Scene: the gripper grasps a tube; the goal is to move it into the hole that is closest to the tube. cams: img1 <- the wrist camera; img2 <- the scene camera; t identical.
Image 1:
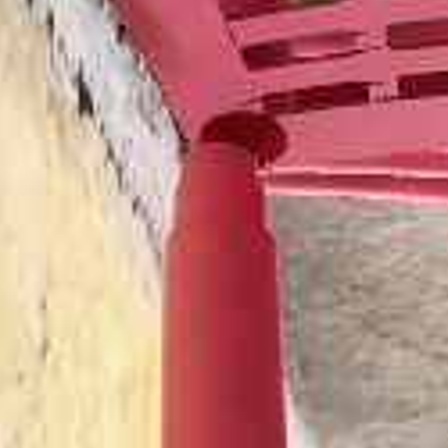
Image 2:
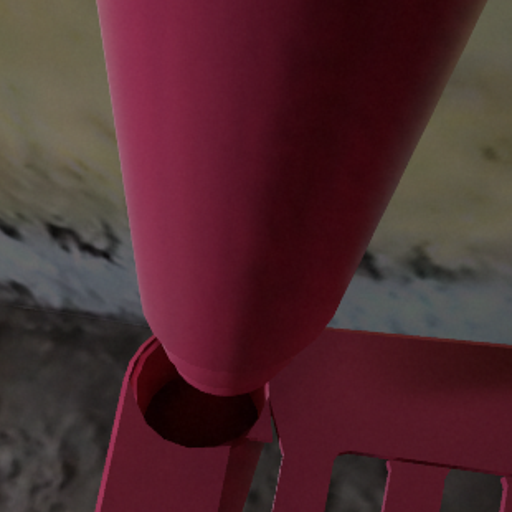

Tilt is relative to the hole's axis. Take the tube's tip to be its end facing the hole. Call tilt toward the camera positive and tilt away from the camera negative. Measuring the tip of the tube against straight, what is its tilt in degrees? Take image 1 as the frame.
-2.0°
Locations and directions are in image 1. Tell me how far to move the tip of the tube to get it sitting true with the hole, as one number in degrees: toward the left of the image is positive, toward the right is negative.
-3.3°
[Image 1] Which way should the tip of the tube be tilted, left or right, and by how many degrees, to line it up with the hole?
Right, 3.3 degrees
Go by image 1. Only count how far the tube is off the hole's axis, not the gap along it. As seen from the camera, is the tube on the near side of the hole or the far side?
near
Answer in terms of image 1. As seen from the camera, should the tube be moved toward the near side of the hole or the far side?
far
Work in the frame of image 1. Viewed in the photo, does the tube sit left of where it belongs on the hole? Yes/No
Yes
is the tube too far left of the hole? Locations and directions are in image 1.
yes
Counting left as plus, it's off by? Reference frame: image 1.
5.4 mm
